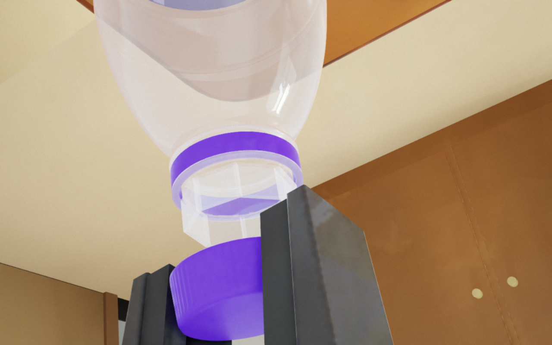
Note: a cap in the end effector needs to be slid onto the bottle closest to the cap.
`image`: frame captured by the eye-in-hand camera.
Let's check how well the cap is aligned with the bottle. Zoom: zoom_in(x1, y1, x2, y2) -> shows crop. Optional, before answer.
zoom_in(150, 135, 360, 345)
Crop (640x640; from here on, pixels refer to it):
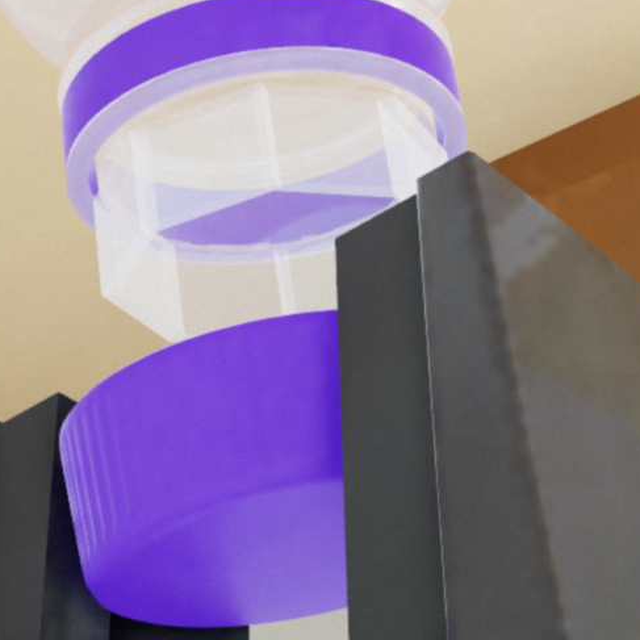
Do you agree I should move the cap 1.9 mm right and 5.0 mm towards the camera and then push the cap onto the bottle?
No. Tilt the cap's back end 3 deg left, pivoting on its leading end. Then make that move, and push it straight on.
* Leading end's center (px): [277, 406]
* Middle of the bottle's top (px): [283, 269]
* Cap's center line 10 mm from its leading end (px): [301, 532]
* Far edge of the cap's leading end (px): [288, 481]
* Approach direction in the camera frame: [-0.15, -0.85, 0.51]
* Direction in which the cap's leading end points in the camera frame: [-0.20, -0.85, 0.49]
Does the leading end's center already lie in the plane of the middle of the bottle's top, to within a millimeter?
No
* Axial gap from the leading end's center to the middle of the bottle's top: 8.8 mm
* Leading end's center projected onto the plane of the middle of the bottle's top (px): [263, 301]
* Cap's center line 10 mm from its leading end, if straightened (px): [294, 533]
